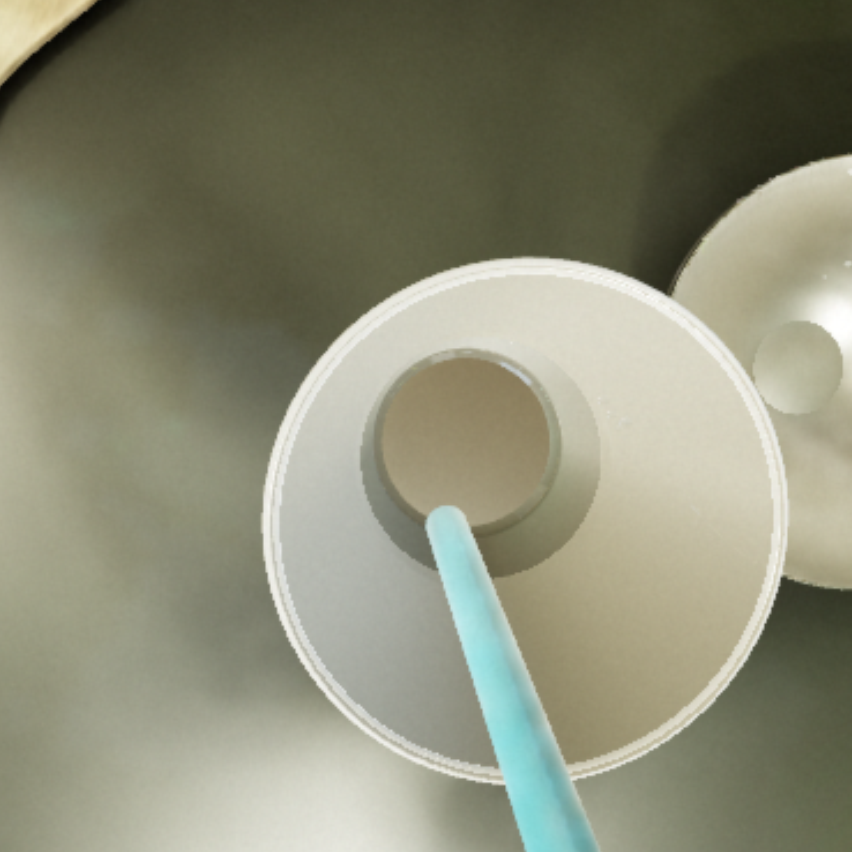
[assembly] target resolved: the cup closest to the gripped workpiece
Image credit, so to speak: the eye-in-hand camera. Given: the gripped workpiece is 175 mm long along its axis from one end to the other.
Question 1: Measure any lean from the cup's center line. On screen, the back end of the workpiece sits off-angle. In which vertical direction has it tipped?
Down
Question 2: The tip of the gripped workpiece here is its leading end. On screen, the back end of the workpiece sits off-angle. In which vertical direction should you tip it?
Up
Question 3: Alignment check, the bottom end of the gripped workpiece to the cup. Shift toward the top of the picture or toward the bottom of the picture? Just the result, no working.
Down
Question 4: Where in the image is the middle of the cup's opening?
x=533, y=530
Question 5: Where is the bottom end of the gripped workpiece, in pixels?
x=445, y=522
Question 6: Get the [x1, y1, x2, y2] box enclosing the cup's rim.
[277, 272, 777, 773]
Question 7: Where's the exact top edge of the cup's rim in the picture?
x=532, y=271
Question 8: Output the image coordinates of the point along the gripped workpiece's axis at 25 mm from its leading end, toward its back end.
x=463, y=573
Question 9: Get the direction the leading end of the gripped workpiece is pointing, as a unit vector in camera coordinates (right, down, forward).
[-0.21, -0.32, 0.92]
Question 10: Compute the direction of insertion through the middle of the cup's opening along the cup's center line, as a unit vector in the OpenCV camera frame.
[-0.15, -0.16, 0.98]
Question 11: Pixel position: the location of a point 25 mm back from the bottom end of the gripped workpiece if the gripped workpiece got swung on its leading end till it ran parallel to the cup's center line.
x=454, y=547
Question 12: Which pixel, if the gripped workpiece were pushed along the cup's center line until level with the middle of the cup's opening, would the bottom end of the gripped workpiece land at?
x=444, y=520
